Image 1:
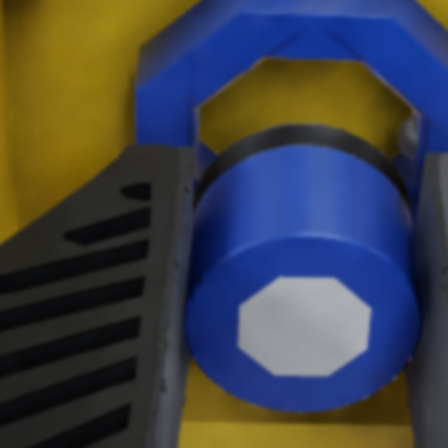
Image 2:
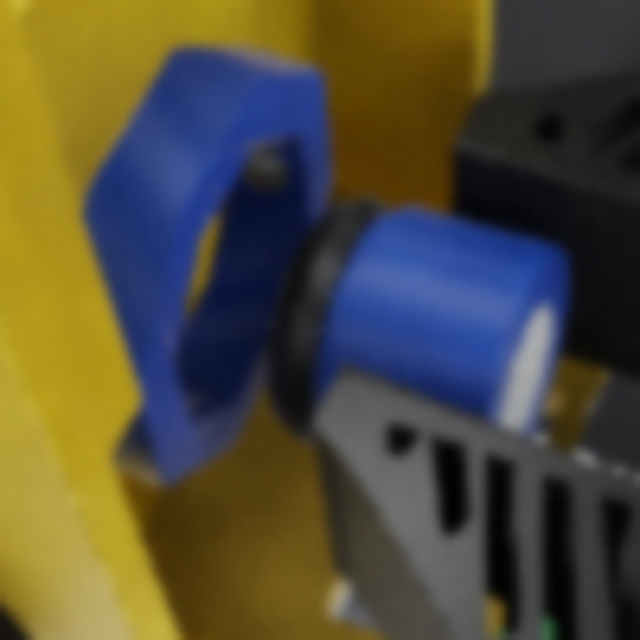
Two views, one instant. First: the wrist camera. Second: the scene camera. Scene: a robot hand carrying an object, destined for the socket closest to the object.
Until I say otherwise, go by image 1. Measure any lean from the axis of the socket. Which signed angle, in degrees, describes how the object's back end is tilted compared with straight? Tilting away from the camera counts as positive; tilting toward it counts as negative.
-4°

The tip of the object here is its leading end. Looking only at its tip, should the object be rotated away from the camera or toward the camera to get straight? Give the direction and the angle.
Toward the camera, 4°

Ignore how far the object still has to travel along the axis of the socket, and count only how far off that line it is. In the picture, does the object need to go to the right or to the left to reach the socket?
It needs to go to the right.

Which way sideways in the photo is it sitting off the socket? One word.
left

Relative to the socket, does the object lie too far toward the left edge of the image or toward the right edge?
It lies too far toward the left edge.
